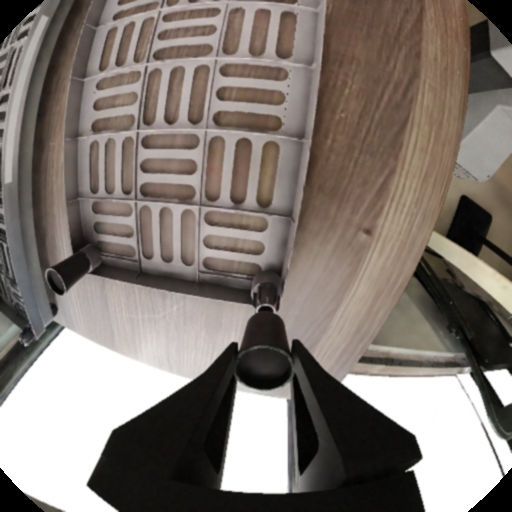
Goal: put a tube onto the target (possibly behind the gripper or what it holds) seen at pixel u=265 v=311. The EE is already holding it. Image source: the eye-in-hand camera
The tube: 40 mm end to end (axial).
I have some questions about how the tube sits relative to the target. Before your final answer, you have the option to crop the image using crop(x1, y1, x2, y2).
crop(150, 280, 340, 470)
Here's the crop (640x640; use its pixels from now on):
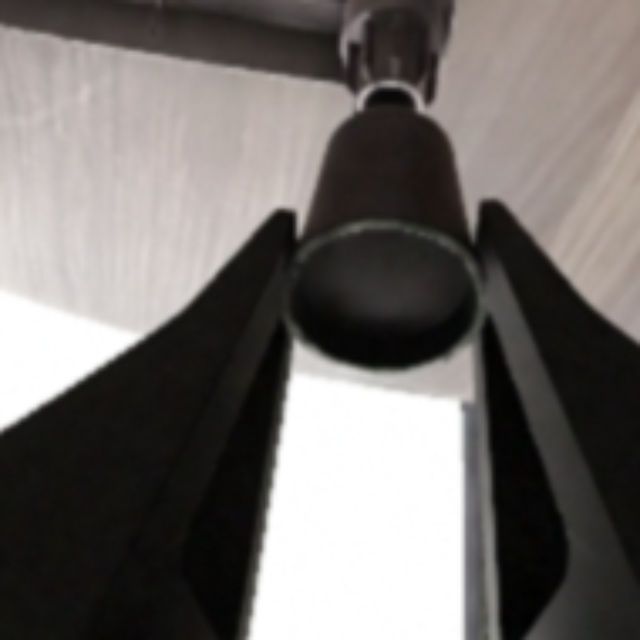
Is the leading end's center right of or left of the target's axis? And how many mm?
Right, 0.4 mm
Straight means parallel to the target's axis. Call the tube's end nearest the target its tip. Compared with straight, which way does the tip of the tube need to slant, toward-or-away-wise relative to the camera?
Toward the camera
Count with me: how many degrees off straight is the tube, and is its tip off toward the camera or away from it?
13 degrees, away from the camera.
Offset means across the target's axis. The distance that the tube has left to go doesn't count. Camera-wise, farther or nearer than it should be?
Nearer
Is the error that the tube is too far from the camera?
No
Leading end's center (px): [389, 159]
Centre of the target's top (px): [389, 107]
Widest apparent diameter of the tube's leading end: 129 px
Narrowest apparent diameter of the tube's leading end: 110 px
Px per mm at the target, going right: 4.8
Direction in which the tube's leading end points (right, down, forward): [0.06, -0.20, 0.98]
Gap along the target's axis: 24.9 mm
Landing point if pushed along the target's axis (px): [392, 77]
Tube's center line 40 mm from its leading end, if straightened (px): [381, 347]
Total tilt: 13°
